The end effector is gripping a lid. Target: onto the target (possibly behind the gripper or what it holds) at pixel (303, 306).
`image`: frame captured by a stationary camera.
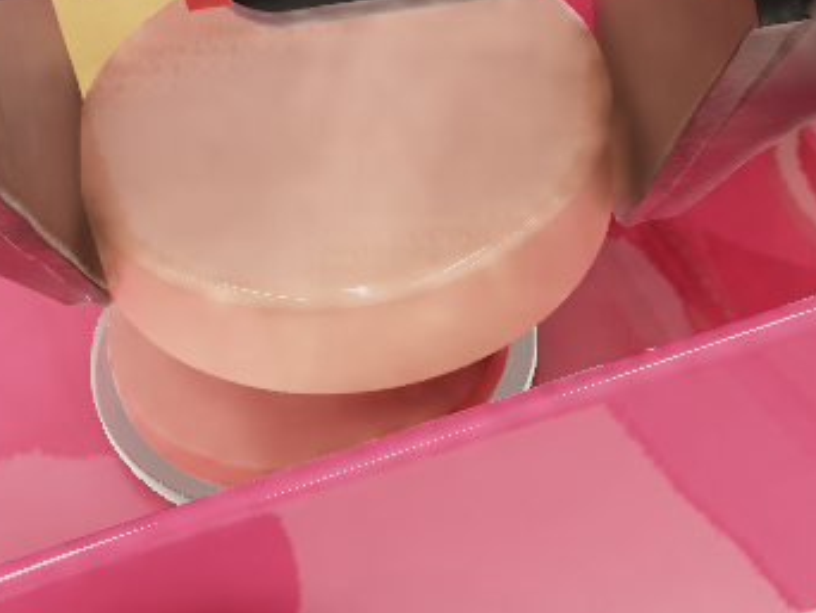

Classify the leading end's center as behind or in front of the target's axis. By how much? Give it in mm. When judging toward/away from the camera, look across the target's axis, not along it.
5.0 mm in front

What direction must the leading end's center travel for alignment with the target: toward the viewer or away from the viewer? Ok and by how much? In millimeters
5.0 mm away

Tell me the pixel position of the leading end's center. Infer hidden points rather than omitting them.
x=348, y=195

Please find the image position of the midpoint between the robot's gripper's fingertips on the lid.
x=340, y=137

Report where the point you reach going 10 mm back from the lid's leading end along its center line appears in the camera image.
x=337, y=126

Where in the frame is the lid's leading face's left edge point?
x=95, y=238

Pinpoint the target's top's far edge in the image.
x=284, y=169

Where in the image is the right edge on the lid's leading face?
x=607, y=151

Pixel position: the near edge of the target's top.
x=326, y=466

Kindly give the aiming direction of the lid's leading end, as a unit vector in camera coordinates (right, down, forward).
[0.17, 0.64, 0.75]

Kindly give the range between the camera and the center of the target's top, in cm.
20.5 cm

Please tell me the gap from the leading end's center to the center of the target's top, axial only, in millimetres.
21.5

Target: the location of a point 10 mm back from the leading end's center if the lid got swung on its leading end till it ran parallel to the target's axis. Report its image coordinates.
x=338, y=126

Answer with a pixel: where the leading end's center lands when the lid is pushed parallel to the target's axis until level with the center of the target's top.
x=366, y=328
